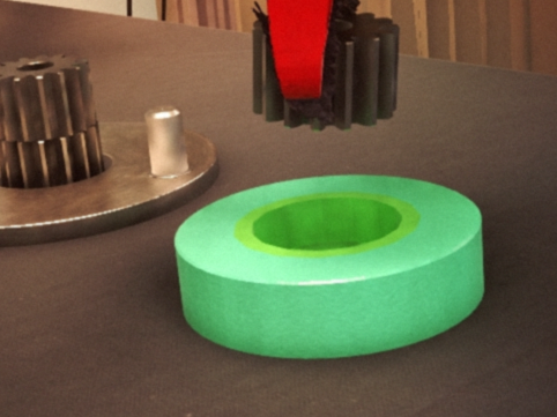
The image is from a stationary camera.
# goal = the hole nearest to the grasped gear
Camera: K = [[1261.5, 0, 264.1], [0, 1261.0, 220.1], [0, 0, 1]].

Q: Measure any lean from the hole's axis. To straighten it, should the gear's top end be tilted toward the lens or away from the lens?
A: Away from the lens, 2 degrees.

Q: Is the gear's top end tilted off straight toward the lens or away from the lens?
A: Toward the lens, 2 degrees.

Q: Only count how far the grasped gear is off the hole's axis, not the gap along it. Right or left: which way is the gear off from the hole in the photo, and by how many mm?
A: Right, 2.0 mm

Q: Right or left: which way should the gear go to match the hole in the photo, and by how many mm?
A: Left, 2.0 mm

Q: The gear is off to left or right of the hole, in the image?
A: Right

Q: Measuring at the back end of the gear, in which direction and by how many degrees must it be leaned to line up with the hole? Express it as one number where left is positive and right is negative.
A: +5°

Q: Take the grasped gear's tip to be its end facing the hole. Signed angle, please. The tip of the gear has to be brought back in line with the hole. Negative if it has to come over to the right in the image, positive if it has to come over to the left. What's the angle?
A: -5°
